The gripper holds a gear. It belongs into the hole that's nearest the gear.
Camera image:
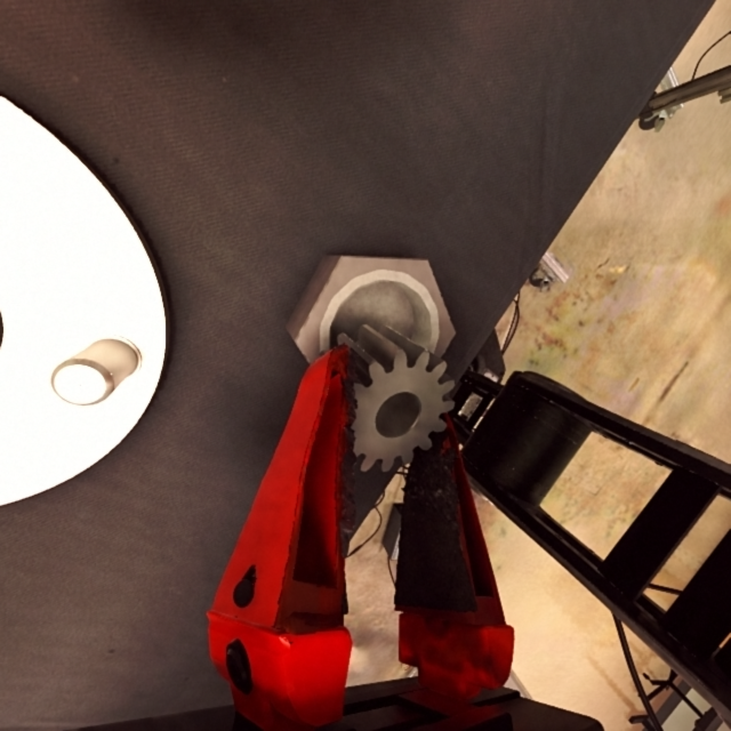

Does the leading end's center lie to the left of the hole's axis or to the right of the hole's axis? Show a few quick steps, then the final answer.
Leading end at (364, 380), hole at (383, 337)
Gap along the axis ≈ 9.9 mm
Pushed straight in, it lands at (356, 371)
Its miss has a component of 27.1 px left
Scale that way ≈ 2.4 px/mm
Offset = 27.1 / 2.4 = 11.3 mm
So: left

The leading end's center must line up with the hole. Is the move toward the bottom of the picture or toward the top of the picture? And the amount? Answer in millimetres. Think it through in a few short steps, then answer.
Leading end at (364, 380), hole at (383, 337)
Gap along the axis ≈ 9.9 mm
Pushed straight in, it lands at (356, 371)
Its miss has a component of 31.3 px toward the bottom of the picture
Scale that way ≈ 2.45 px/mm
Offset = 31.3 / 2.45 = 12.8 mm
So: up, 12.8 mm

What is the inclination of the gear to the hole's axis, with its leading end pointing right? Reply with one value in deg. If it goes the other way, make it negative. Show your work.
Leading end at (364, 380)
20 mm back along its center line: (390, 407)
If it were straight, that would be at (387, 402)
The difference has a component of 3.9 px right
At about 2.97 px/mm, that's 3.9 / 2.97 = 1.3 mm
Its tail end leans asin(1.3 / 20) = 4° that way, so its leading end points left
So: -4

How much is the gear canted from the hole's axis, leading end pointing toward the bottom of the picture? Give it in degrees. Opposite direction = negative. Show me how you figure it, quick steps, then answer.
Leading end at (364, 380)
20 mm back along its center line: (390, 407)
If it were straight, that would be at (387, 402)
The difference has a component of 5.8 px toward the bottom of the picture
At about 2.92 px/mm, that's 5.8 / 2.92 = 2.0 mm
Its tail end leans asin(2.0 / 20) = 6° that way, so its leading end points toward the top of the picture
So: -6
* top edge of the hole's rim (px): (384, 279)
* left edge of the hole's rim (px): (328, 342)
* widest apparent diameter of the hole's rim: 112 px
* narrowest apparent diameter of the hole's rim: 99 px
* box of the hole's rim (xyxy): [329, 280, 431, 389]
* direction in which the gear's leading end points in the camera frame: [-0.41, -0.39, 0.83]
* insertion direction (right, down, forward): [-0.35, -0.30, 0.89]
